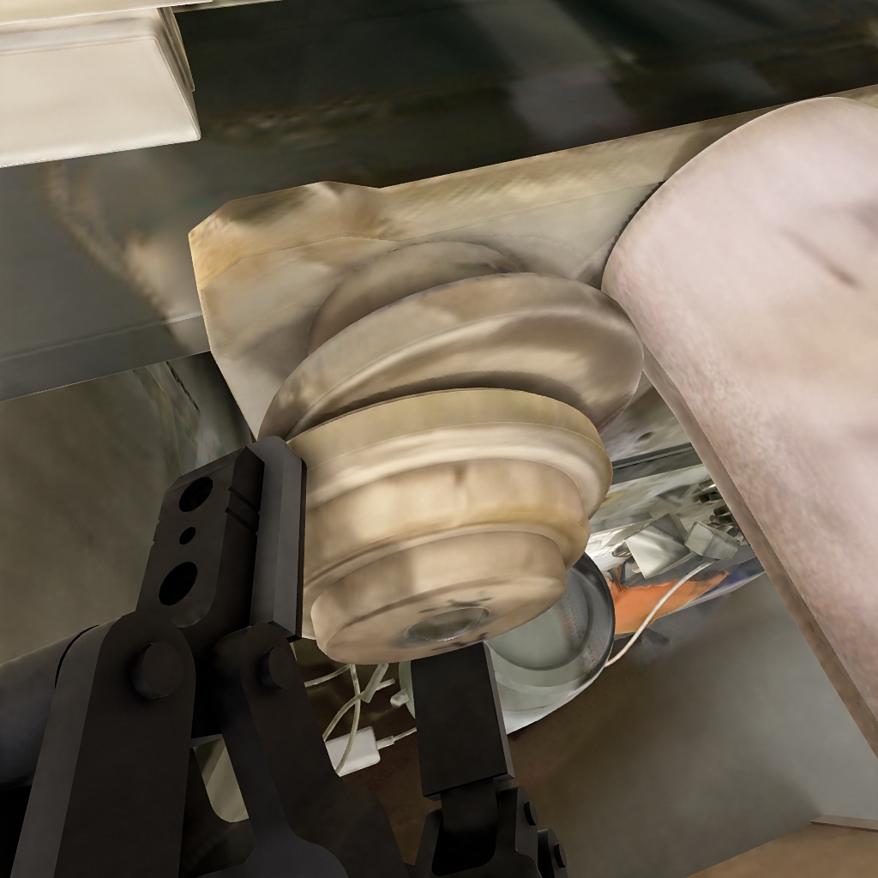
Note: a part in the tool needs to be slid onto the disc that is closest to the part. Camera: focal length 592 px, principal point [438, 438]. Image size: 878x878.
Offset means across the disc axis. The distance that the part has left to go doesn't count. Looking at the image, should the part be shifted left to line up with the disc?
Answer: No
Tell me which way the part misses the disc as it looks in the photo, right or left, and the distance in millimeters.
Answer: Left, 15 millimeters
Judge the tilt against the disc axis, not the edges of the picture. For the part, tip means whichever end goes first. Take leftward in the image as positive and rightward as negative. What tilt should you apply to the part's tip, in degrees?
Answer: 3°
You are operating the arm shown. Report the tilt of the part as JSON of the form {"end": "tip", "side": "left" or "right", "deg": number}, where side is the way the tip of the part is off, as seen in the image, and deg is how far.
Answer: {"end": "tip", "side": "right", "deg": 3}
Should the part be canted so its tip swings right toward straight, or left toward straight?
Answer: Left
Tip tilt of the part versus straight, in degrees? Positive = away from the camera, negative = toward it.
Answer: +4°
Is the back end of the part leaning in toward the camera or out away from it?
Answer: toward
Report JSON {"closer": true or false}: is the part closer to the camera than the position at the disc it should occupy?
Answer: {"closer": false}
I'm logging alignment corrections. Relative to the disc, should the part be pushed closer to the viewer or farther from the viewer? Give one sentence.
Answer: It should be pushed closer to the viewer.
